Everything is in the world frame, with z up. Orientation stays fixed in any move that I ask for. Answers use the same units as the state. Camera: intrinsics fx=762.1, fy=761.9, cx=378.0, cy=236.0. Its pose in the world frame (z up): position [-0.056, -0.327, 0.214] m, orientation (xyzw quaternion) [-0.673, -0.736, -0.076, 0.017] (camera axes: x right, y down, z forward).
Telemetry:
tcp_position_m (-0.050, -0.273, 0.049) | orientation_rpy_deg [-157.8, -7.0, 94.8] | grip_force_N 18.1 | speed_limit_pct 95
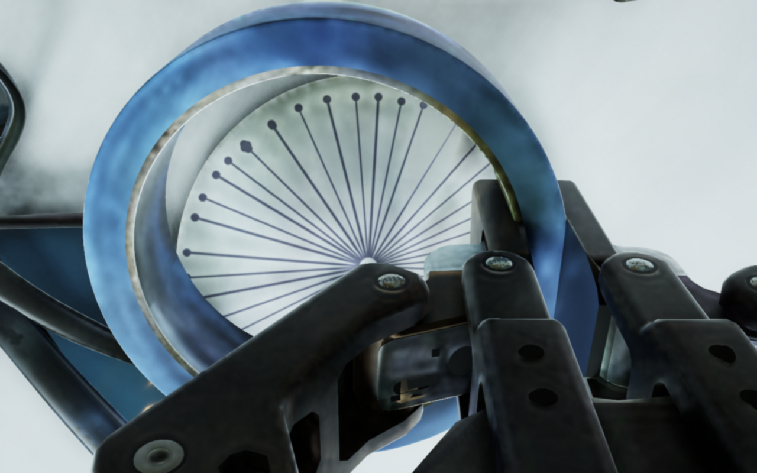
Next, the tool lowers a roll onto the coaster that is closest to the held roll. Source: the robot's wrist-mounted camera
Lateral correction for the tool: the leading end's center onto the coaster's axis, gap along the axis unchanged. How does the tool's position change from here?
(0.014, 0.013, 0.000)

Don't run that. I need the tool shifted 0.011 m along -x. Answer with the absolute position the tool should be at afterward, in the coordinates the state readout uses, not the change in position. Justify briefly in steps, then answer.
Now at (-0.050, -0.273, 0.049)
Move by (-0.011, 0.000, 0.000)
x: -0.050 - 0.011 = -0.061
y: -0.273 + 0.000 = -0.273
z: 0.049 + 0.000 = 0.049
Final answer: (-0.061, -0.273, 0.049)
